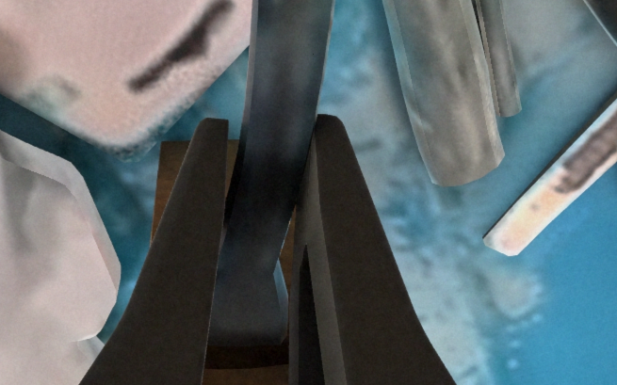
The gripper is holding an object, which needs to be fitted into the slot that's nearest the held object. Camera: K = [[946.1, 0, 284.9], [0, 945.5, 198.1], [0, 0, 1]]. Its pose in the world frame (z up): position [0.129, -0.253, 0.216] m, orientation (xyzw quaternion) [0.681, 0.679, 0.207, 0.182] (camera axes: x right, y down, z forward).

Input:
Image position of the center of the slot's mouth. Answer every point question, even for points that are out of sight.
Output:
[235, 348]
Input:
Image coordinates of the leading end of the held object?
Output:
[232, 331]
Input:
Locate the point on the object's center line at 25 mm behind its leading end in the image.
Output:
[242, 240]
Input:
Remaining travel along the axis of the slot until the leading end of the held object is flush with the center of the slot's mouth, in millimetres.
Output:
3.5 mm
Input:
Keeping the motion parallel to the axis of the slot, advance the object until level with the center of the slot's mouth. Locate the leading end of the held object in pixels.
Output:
[233, 347]
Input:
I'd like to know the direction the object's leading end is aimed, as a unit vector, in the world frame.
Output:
[0.93, -0.08, -0.35]
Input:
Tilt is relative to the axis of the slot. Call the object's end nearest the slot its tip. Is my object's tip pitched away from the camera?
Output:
Yes.
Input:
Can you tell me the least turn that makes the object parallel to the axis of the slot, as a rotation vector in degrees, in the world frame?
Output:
[0, -21, 5]
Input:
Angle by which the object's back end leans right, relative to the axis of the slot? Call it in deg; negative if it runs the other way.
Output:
4
